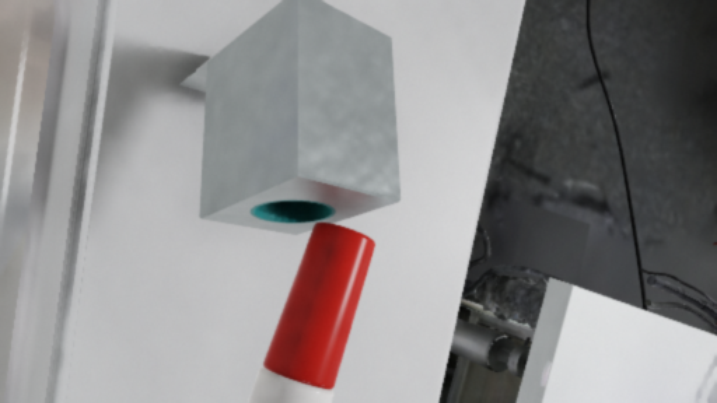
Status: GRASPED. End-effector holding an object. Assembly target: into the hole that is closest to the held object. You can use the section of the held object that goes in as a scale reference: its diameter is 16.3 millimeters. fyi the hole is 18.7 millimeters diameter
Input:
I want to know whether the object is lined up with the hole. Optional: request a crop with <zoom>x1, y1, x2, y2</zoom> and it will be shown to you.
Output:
<zoom>160, 103, 460, 403</zoom>
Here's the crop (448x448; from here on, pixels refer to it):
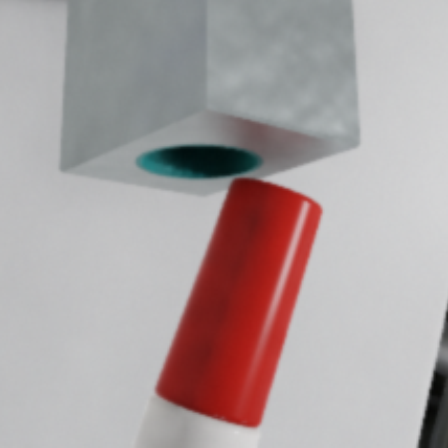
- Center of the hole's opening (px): (199, 162)
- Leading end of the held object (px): (278, 193)
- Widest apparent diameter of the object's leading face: 96 px
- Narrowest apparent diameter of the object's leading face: 17 px
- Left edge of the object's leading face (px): (232, 178)
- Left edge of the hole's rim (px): (141, 163)
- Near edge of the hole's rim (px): (196, 145)
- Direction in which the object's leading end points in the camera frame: [0.30, -0.92, 0.23]
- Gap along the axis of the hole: 5.3 mm
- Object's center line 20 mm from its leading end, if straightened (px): (281, 319)
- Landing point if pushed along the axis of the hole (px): (277, 161)
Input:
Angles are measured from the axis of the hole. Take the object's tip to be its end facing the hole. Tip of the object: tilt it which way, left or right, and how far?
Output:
19° to the left
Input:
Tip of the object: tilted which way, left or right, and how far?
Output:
19° to the right
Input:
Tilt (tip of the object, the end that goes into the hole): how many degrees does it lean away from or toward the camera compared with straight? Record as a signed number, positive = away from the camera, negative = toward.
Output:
-4°
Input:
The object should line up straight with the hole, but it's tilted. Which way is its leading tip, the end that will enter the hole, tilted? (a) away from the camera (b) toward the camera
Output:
b
